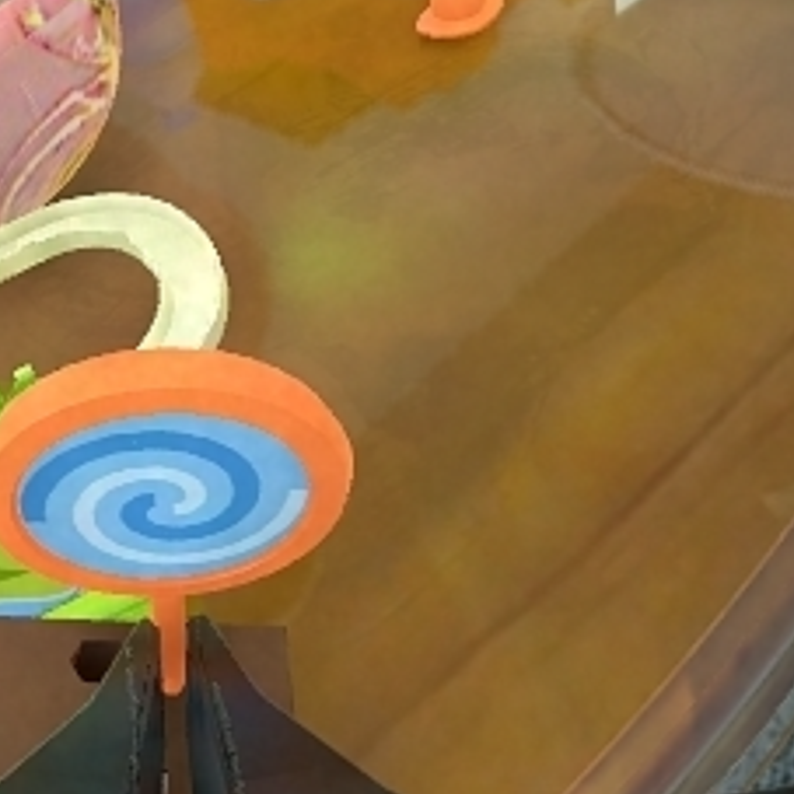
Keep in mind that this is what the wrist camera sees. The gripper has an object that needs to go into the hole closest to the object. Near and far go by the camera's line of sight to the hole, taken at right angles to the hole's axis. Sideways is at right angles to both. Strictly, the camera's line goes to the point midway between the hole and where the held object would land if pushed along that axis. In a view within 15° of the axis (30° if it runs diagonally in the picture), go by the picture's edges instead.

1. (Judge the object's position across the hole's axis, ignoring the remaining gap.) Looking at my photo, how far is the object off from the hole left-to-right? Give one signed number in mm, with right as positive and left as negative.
+5.1 mm
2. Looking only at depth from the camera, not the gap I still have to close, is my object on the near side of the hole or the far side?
It's on the near side.
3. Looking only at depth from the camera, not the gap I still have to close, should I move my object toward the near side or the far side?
Toward the far side.
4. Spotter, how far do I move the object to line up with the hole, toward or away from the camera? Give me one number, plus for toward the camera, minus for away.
-2.4 mm
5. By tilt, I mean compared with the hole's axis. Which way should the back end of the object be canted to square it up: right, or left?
It should be canted right.
